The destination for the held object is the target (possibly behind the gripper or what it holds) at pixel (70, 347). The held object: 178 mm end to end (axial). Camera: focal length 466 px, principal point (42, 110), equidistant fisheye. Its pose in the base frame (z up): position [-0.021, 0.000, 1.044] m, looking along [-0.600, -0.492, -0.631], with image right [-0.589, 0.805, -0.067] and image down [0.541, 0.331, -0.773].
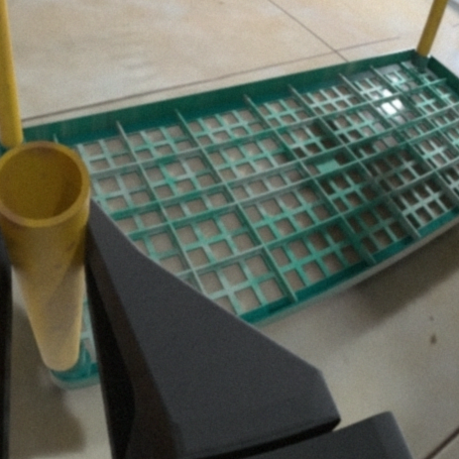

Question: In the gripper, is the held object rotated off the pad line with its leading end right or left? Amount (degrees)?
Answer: 0°

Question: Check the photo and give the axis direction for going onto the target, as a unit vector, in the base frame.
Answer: [0.00, 0.00, -1.00]

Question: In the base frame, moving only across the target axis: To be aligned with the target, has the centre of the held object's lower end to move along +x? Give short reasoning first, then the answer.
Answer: Move right ≈ 5.8 mm, along [-0.62, 0.78, 0.00]
Move to the far side ≈ 5.3 mm, along [-0.78, -0.62, 0.00]
x: 5.8 × -0.62 + 5.3 × -0.78 = -7.7 mm
So: No

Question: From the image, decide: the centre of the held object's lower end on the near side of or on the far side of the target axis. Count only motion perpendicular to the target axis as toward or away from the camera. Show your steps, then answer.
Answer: Leading end at (60, 353), target at (70, 347)
Gap along the axis ≈ 4.8 mm
Pushed straight on, it lands at (60, 356)
Its miss has a component of 8.7 px to the near side
Scale that way ≈ 1.65 px/mm
Offset = 8.7 / 1.65 = 5.3 mm
So: Near side

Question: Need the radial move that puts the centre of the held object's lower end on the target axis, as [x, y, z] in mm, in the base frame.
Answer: [-7.8, 1.2, 0.0]

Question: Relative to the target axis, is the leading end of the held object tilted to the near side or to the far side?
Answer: Far side
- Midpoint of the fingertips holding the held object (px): (44, 219)
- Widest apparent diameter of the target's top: 29 px
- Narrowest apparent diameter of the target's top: 25 px
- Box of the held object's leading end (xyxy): [41, 336, 78, 371]
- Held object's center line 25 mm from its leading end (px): (59, 344)
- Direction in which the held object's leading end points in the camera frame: [0.06, 0.65, 0.76]
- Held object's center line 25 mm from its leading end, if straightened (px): (58, 336)
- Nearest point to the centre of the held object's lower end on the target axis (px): (70, 343)
